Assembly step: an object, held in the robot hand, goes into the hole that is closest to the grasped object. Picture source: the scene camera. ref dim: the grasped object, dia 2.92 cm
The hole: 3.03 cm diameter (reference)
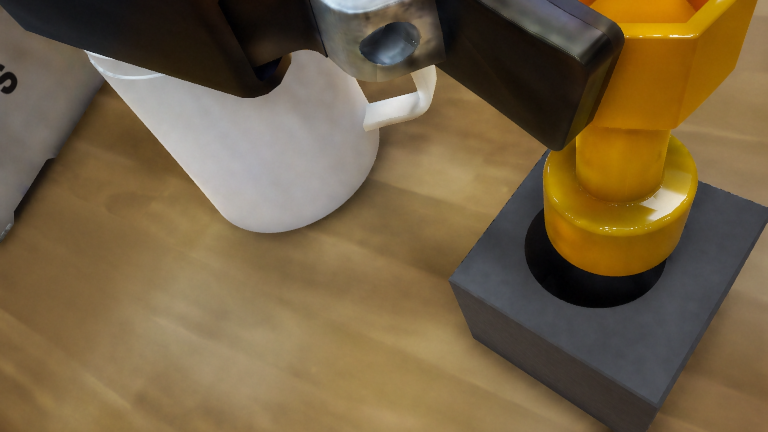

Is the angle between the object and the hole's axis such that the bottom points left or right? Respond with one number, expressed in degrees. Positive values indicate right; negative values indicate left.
-0.4

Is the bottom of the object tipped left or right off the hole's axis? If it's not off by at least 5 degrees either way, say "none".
none

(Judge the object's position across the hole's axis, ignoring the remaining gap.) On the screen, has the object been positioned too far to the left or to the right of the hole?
It has been positioned too far to the right.

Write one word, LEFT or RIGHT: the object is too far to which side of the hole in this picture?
RIGHT

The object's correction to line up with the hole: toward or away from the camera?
Toward

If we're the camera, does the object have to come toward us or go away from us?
toward us
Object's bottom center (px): (610, 221)
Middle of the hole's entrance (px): (593, 246)
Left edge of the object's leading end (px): (545, 215)
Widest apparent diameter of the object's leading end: 136 px
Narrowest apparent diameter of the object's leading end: 109 px
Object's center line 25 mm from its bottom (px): (618, 156)
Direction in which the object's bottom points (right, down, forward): [0.27, 0.51, 0.82]
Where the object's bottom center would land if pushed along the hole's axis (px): (610, 221)
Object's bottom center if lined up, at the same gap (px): (593, 245)
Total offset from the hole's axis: 7.5 mm
